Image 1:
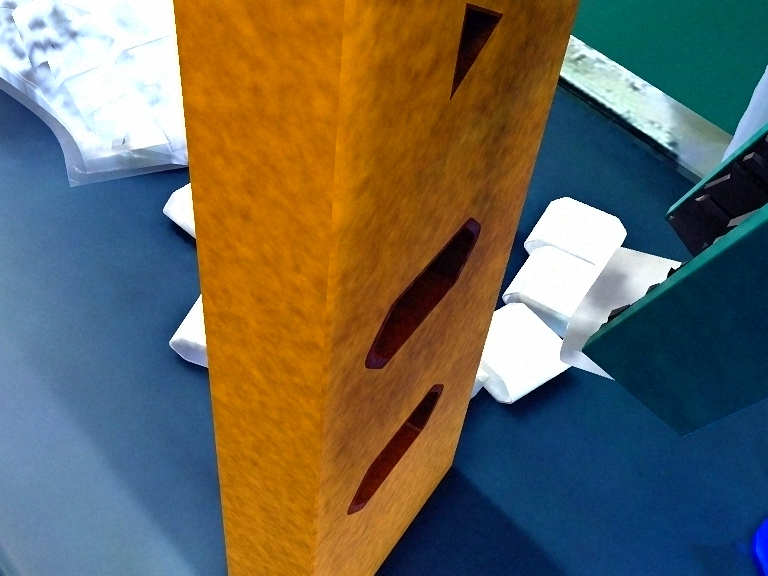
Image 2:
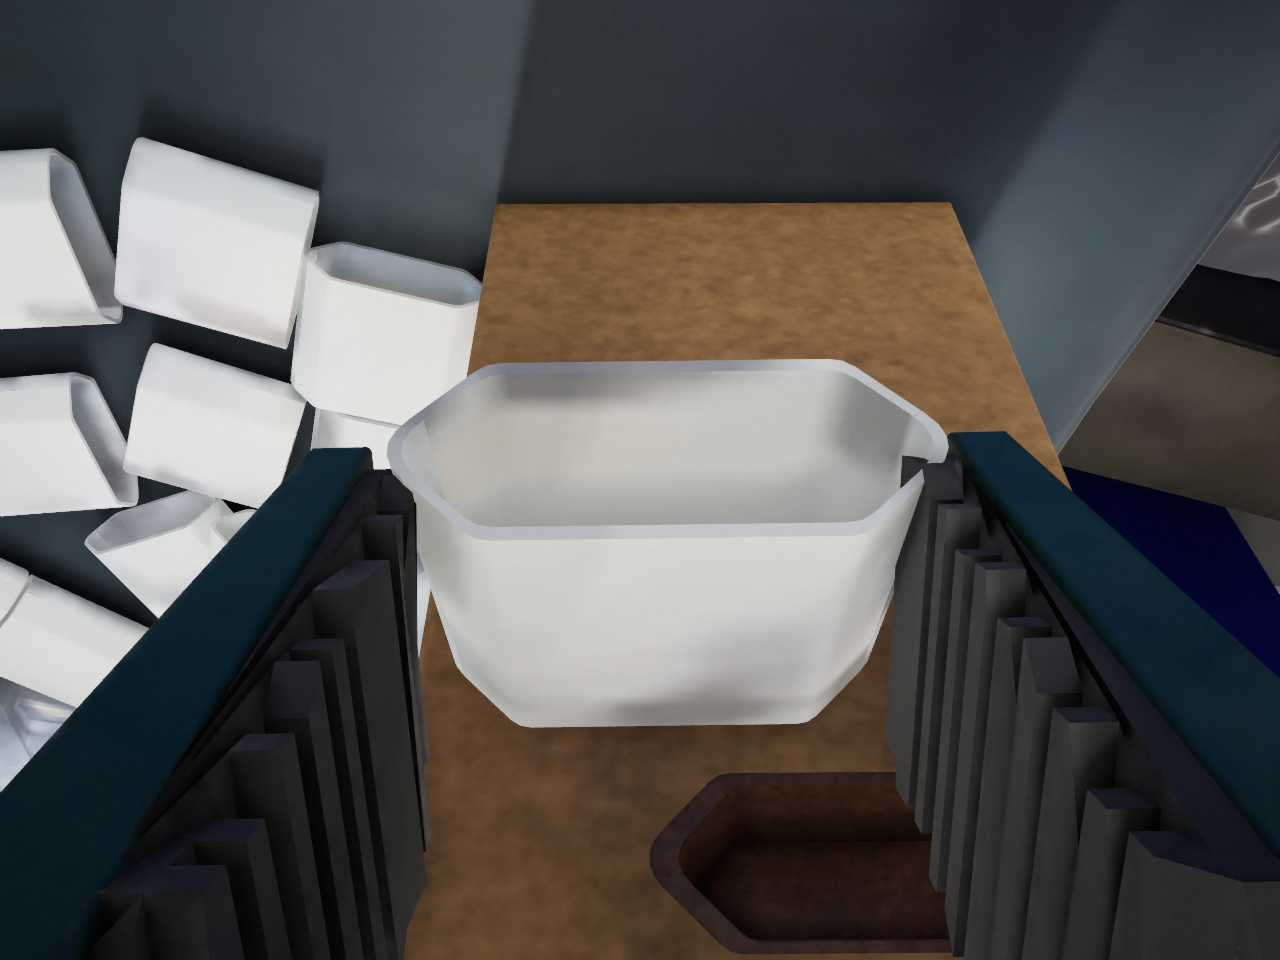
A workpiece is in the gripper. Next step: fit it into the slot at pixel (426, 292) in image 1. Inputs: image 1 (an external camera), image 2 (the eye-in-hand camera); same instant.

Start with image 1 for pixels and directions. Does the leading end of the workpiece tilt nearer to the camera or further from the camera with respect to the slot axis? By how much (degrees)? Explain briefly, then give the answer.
If it were straight, the workpiece would be seen about 84° from end-on
It's seen about 74° from end-on
Its back end leans 84 - 74 = 10° nearer to the camera, so its leading end points further from the camera
So: 10 degrees further

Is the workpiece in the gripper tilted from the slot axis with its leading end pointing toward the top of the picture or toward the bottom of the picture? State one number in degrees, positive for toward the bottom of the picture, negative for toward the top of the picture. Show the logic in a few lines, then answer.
Leading end at [593, 303]
10 mm back along its center line: [639, 316]
If it were straight, that would be at [637, 325]
The difference has a component of 8.4 px toward the top of the picture
At about 4.89 px/mm, that's 8.4 / 4.89 = 1.7 mm
Its back end leans asin(1.7 / 10) = 10° that way, so its leading end points toward the bottom of the picture
So: 10

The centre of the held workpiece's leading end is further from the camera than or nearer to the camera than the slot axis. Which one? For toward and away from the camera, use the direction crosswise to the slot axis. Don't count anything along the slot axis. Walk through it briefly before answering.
Image 1: leading end at [593, 303], slot at [426, 292]
Image 2: leading end at [661, 653], slot at [872, 856]
Let g be the gap along the axis, d the offset away from image 1's camera, and s the offset downward in image 1
s ≈ -13.9 mm
In image 1 it looks 31.8 mm out along the axis: 0.96 g + 0.27 d + 0.01 s = 31.8
In image 2 it looks -21.2 mm across the axis (right is positive): -0.9 d + 0.44 s = -21.2
Solving: g = 28.6 mm, d = 16.8 mm
So: Further
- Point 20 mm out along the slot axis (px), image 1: [513, 338]
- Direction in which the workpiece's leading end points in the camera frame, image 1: [-0.83, -0.27, 0.48]
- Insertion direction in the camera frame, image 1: [-0.83, -0.46, 0.31]
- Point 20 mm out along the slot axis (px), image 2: [903, 740]
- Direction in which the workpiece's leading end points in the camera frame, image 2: [0.00, 0.55, 0.84]
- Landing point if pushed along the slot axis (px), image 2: [658, 831]
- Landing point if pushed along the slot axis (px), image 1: [475, 243]

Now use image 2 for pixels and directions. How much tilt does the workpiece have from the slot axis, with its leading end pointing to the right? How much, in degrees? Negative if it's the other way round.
-3

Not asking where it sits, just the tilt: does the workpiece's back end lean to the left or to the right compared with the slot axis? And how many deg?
3 degrees right
